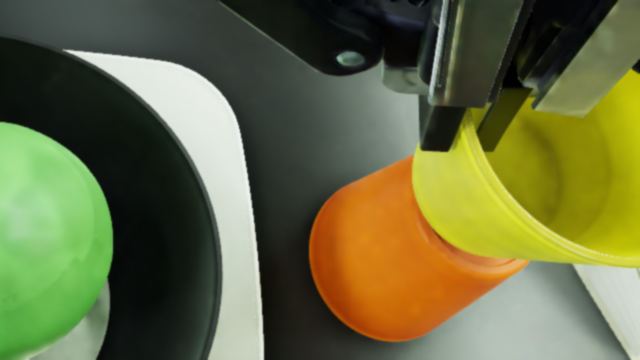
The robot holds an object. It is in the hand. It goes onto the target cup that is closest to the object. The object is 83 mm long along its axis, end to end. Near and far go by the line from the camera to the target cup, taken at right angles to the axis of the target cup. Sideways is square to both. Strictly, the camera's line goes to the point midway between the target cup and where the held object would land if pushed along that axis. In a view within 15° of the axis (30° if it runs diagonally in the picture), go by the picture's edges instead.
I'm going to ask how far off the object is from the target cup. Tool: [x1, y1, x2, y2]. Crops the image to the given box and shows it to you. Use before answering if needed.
[280, 0, 640, 360]
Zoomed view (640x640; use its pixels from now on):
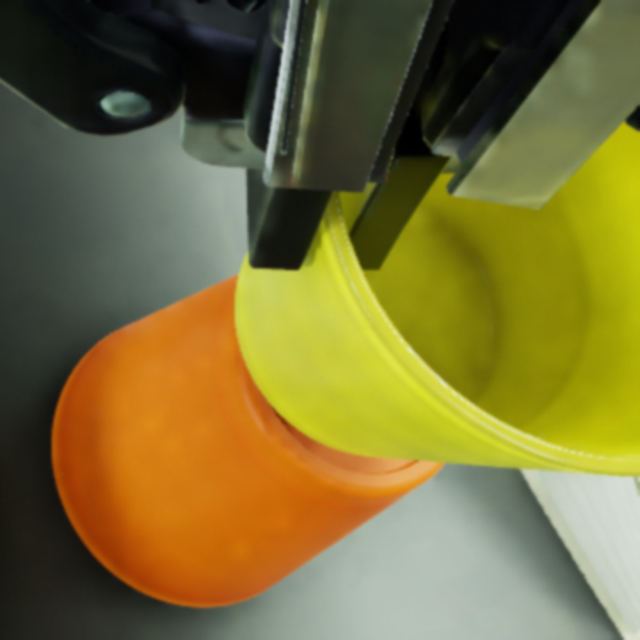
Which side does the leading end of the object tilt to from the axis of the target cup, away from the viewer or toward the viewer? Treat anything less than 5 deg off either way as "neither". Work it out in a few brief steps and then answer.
Leading end at [367, 319]
50 mm back along its center line: [487, 247]
If it were straight, that would be at [533, 214]
The difference has a component of 51.3 px toward the viewer
At about 4.67 px/mm, that's 51.3 / 4.67 = 11.0 mm
Its tail end leans asin(11.0 / 50) = 13° that way, so its leading end points away from the viewer
Final answer: Away
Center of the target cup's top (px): [357, 363]
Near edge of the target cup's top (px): [259, 422]
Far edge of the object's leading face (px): [475, 255]
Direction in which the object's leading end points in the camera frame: [-0.14, 0.22, 0.96]
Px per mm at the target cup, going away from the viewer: 4.0
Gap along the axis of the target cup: 11.1 mm
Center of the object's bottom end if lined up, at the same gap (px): [387, 346]
